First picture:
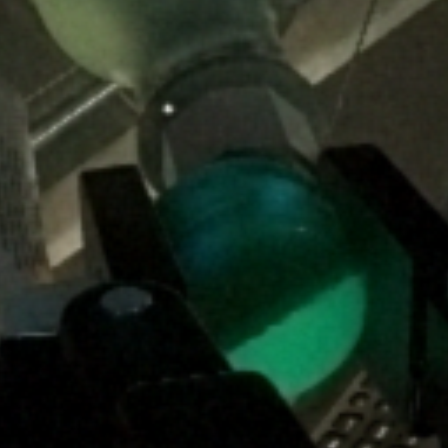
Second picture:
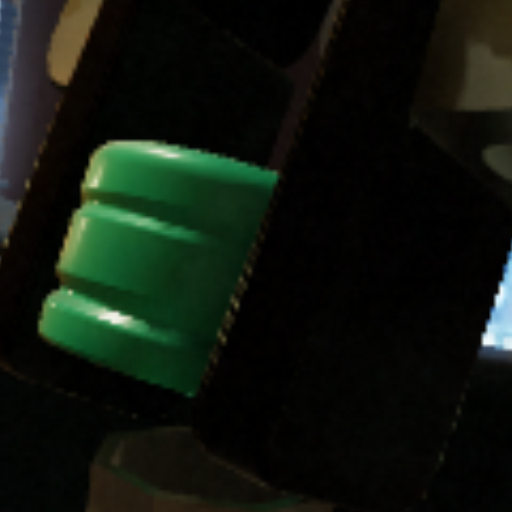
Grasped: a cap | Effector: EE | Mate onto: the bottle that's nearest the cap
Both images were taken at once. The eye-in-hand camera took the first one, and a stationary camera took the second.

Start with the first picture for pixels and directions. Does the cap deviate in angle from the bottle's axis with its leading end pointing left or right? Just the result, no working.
left

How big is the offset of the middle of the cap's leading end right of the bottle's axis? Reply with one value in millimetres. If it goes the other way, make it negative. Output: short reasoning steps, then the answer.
Leading end at [236, 249], bottle at [254, 206]
Gap along the axis ≈ 6.5 mm
Pushed straight on, it lands at [226, 216]
Its miss has a component of 29.6 px left
Scale that way ≈ 7.79 px/mm
Offset = 29.6 / 7.79 = 3.8 mm
Final answer: -3.8

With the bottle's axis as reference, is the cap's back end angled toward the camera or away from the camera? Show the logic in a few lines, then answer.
If it were straight, the cap would be seen about 43° from end-on
It's seen about 31° from end-on
Its back end leans 43 - 31 = 12° toward the camera, so its leading end points away from the camera
Final answer: toward
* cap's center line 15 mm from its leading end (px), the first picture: [263, 310]
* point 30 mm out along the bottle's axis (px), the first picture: [308, 374]
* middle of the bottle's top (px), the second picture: [216, 464]
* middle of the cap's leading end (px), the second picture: [186, 378]
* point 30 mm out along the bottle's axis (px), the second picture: [264, 97]
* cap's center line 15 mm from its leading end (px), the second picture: [239, 205]
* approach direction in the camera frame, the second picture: [-0.12, 0.99, 0.10]
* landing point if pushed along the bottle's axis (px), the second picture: [176, 452]
